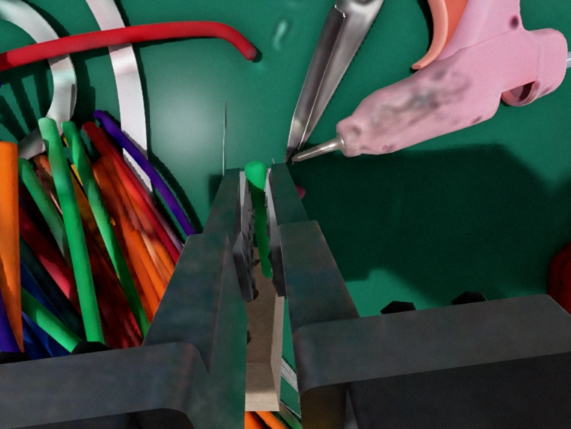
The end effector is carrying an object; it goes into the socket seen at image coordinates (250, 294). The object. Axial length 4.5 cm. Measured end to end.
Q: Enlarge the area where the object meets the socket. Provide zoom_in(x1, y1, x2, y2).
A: zoom_in(210, 190, 340, 320)
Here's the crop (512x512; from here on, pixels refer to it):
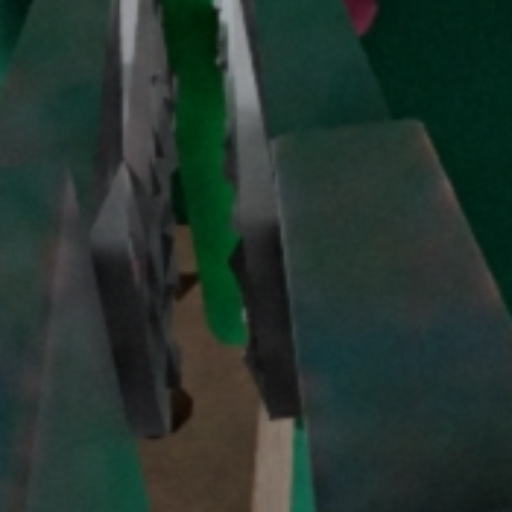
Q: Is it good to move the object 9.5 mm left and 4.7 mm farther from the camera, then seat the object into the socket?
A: Yes. It's already straight, so go ahead.
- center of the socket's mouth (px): (159, 412)
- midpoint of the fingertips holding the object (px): (194, 0)
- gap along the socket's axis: 13.5 mm
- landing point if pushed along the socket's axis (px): (256, 427)
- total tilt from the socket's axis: 1°
